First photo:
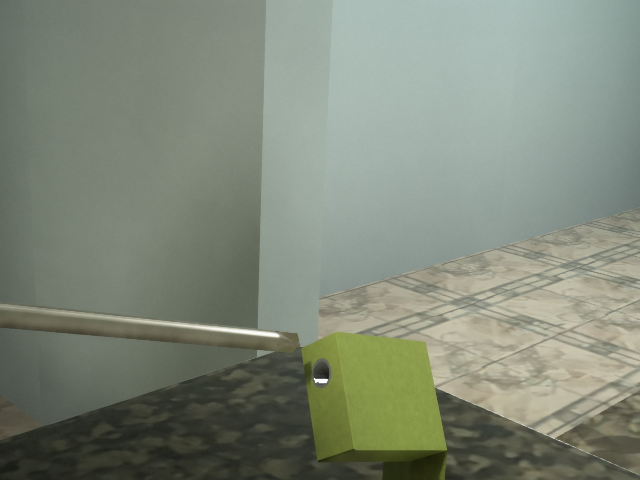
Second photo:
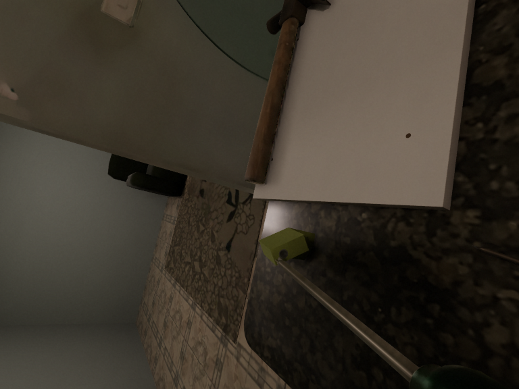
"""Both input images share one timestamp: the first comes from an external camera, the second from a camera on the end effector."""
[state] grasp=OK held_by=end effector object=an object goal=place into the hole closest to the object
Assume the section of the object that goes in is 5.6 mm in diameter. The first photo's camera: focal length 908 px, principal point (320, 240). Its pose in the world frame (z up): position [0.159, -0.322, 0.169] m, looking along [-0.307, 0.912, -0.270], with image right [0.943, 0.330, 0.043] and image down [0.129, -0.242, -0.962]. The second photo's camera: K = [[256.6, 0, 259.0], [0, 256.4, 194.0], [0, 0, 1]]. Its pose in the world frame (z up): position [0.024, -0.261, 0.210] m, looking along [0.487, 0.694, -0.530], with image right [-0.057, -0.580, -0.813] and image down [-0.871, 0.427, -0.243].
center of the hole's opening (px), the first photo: (321, 373)
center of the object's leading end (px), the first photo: (297, 343)
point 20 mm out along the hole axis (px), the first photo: (265, 369)
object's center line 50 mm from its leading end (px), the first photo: (142, 328)
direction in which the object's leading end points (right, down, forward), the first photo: [0.74, 0.15, 0.66]
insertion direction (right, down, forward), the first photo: [0.75, 0.15, 0.65]
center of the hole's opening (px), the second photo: (283, 253)
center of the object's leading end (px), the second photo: (277, 260)
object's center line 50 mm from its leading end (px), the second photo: (303, 281)
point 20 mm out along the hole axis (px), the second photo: (292, 260)
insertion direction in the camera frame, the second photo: [-0.26, -0.04, 0.96]
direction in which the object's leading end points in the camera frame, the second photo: [-0.26, -0.03, 0.96]
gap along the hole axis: 7.5 mm
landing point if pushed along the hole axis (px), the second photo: (274, 257)
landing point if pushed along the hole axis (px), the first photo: (317, 345)
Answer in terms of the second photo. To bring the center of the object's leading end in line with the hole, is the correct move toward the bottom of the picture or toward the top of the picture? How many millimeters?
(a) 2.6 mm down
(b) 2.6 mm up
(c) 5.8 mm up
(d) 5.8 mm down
b
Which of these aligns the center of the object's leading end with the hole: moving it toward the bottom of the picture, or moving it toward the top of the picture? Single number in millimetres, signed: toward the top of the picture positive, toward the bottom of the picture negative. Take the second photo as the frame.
2.6
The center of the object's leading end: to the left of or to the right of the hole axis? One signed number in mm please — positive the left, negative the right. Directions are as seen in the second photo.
7.8
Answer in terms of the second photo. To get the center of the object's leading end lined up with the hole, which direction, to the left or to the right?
right
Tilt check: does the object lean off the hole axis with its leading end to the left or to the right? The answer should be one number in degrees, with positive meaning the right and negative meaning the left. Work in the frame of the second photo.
0
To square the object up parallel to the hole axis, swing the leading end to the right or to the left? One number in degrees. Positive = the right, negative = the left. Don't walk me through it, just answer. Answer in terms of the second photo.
0
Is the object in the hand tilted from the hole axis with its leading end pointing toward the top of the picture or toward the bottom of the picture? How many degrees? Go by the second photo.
down, 1 deg
